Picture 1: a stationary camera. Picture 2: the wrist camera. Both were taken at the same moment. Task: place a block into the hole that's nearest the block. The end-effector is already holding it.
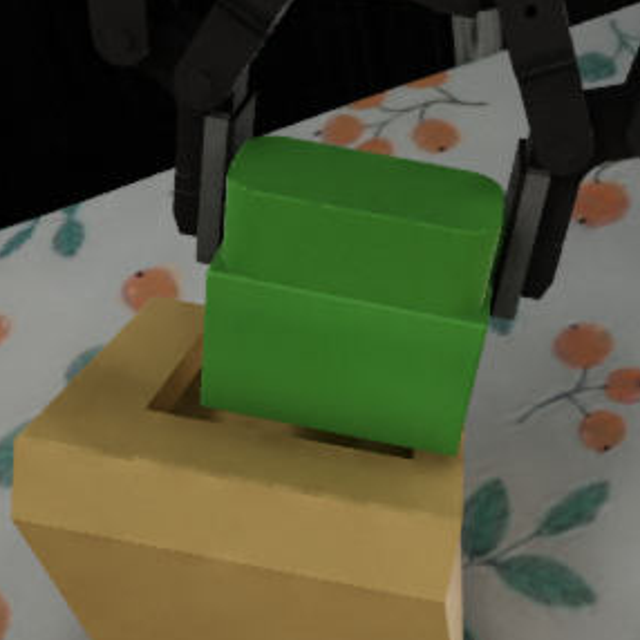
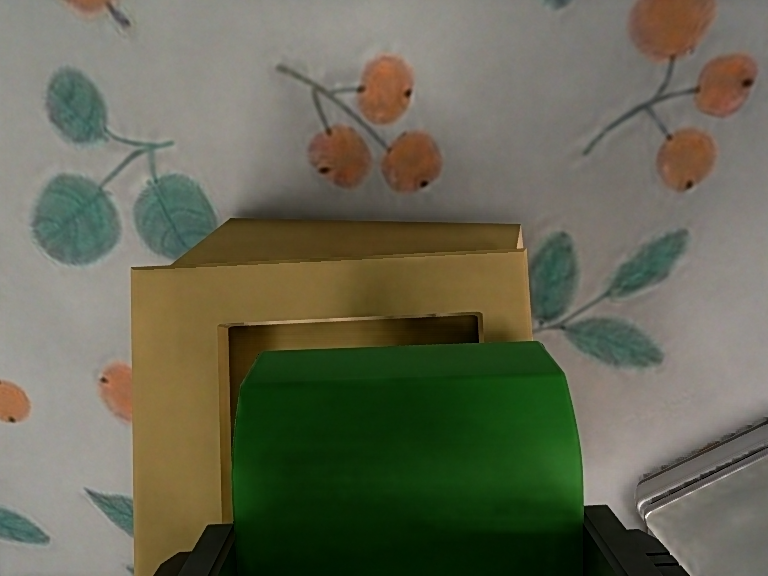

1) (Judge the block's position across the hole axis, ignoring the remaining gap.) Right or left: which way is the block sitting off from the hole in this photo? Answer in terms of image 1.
right

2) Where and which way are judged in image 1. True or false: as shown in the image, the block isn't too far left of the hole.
True

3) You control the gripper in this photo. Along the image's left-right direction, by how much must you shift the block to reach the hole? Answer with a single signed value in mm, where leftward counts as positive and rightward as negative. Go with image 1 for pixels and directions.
+11 mm

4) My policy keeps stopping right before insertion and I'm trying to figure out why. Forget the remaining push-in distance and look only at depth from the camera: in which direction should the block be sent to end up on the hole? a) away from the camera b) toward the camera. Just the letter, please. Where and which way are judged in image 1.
a

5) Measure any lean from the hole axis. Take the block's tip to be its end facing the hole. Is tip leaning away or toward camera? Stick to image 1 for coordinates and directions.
away

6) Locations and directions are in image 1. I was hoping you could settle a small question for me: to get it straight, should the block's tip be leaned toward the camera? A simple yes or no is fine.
Yes
